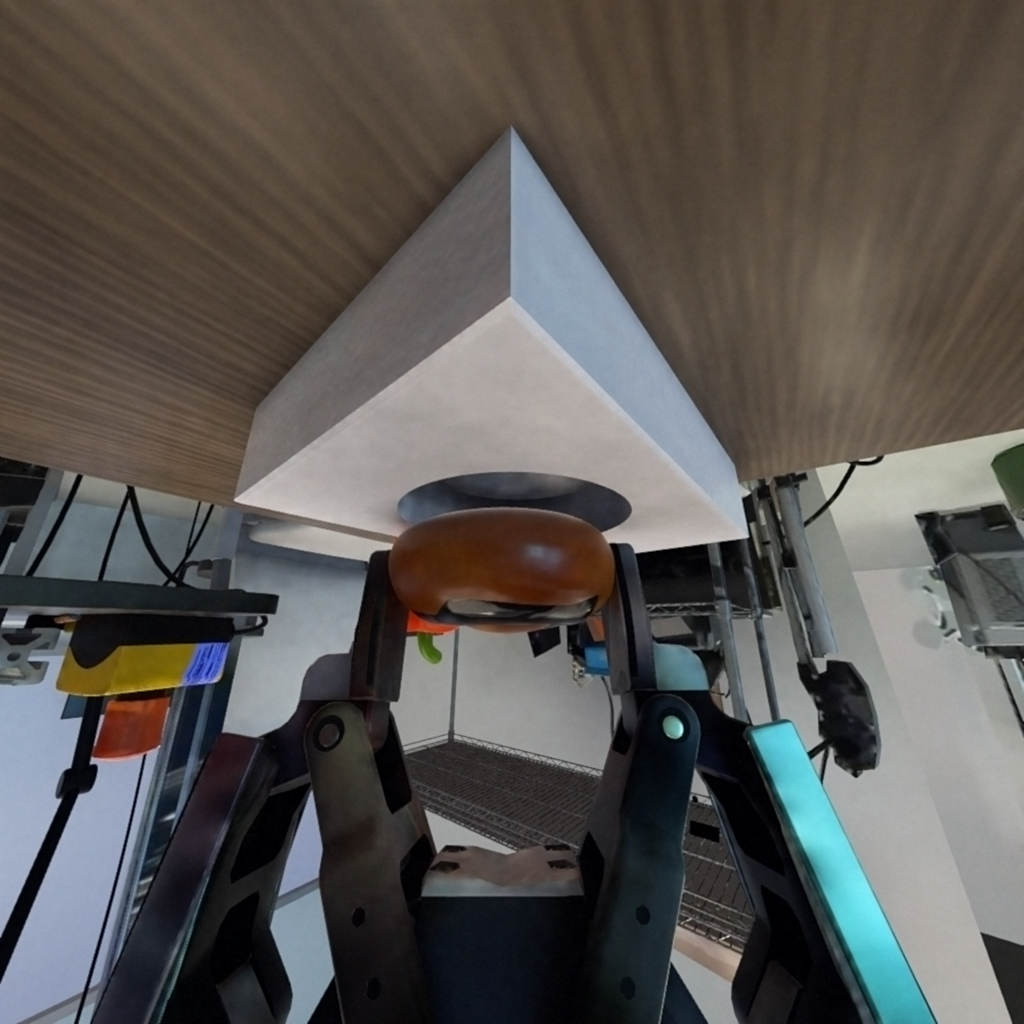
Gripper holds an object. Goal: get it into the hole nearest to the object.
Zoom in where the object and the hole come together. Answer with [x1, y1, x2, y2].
[200, 310, 690, 800]
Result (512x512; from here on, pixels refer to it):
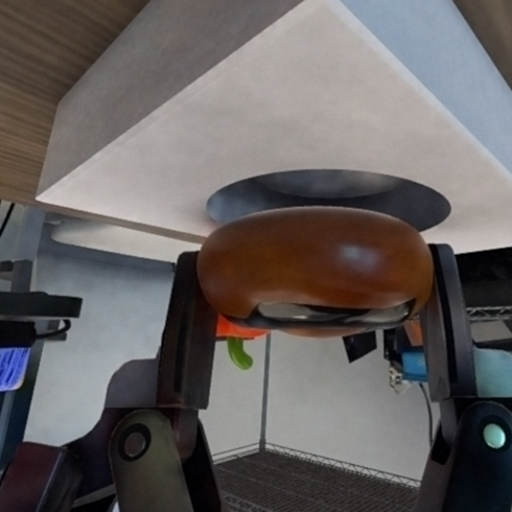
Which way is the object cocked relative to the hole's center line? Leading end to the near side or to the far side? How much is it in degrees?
near side, 1°
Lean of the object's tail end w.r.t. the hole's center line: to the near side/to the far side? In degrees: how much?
far side, 1°
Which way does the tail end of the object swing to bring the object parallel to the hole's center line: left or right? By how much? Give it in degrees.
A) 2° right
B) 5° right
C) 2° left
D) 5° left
C
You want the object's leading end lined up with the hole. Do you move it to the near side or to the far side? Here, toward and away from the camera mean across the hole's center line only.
near side
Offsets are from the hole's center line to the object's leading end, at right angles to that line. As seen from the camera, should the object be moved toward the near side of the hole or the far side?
near
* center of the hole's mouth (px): (328,217)
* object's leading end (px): (315,230)
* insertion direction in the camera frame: [0.00, -0.95, 0.31]
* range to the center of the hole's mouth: 10.7 cm
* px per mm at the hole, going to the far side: 1.1
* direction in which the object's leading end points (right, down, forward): [-0.03, -0.96, 0.29]
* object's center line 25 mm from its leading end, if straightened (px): (314,320)
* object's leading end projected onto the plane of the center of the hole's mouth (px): (315,223)
